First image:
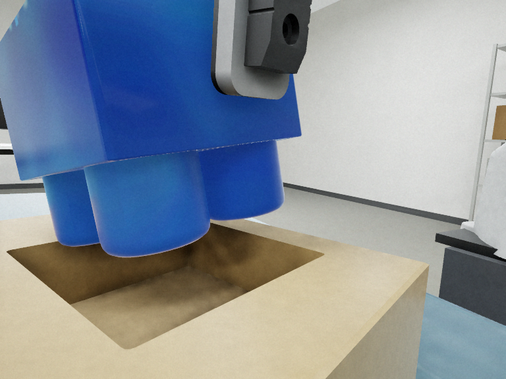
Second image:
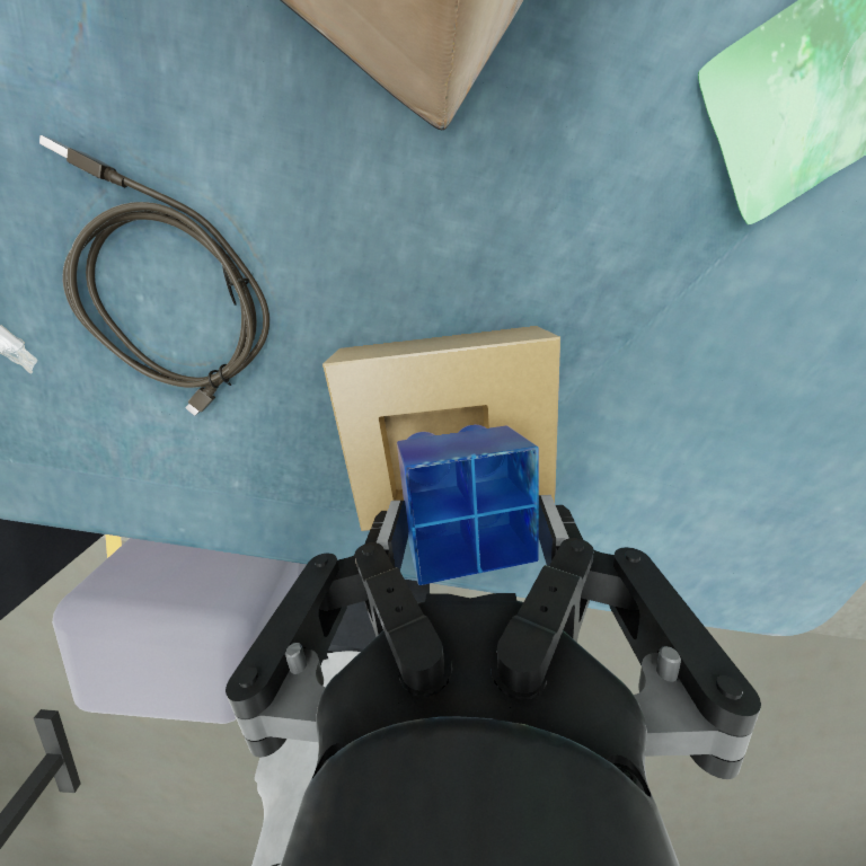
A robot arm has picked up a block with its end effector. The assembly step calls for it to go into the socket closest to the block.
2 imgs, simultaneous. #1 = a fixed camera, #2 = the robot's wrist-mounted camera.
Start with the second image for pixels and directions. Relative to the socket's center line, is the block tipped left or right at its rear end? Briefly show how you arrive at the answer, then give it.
Leading end at (449, 471)
50 mm back along its center line: (471, 509)
If it were straight, that would be at (456, 520)
The difference has a component of 16.9 px right
At about 1.99 px/mm, that's 16.9 / 1.99 = 8.5 mm
Its rear end leans asin(8.5 / 50) = 10° that way, so its leading end points left
So: right
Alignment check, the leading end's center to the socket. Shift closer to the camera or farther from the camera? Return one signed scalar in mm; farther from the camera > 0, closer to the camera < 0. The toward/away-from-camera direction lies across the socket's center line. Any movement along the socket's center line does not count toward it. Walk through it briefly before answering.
The second image: leading end at (449, 471), socket at (438, 459)
The first image: leading end at (176, 224), socket at (172, 252)
Let g be the gap along the axis, d the offset away from the second image's camera, and s the offset to the right in the second image
s ≈ 5.9 mm
In the second image it looks 8.0 mm out along the axis: 0.47 g + 0.88 d - 0.02 s = 8.0
In the first image it looks 8.9 mm out along the axis: 0.95 g + 0.2 d + 0.26 s = 8.9
Solving: g = 6.5 mm, d = 5.7 mm
So: -5.7
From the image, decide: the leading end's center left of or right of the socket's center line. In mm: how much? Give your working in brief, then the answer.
Leading end at (449, 471), socket at (438, 459)
Gap along the axis ≈ 6.7 mm
Pushed straight in, it lands at (448, 466)
Its miss has a component of 9.2 px right
Scale that way ≈ 1.55 px/mm
Offset = 9.2 / 1.55 = 5.9 mm
So: right, 5.9 mm
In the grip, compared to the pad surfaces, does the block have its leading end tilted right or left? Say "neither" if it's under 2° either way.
left
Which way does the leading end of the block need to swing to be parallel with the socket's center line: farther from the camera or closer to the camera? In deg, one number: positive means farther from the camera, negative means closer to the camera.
-6
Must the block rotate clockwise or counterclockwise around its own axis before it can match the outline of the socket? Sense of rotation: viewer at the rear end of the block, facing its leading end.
counterclockwise
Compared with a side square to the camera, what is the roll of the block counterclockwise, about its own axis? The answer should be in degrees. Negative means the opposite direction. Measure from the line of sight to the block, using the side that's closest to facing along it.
-24
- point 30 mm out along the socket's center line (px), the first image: (173, 152)
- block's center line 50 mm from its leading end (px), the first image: (146, 65)
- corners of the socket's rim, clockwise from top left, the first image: (4, 250), (189, 216), (326, 254), (126, 351)
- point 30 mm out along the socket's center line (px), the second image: (440, 484)
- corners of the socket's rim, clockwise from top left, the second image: (378, 416), (487, 404), (492, 497), (394, 508)
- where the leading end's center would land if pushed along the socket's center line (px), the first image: (176, 244)
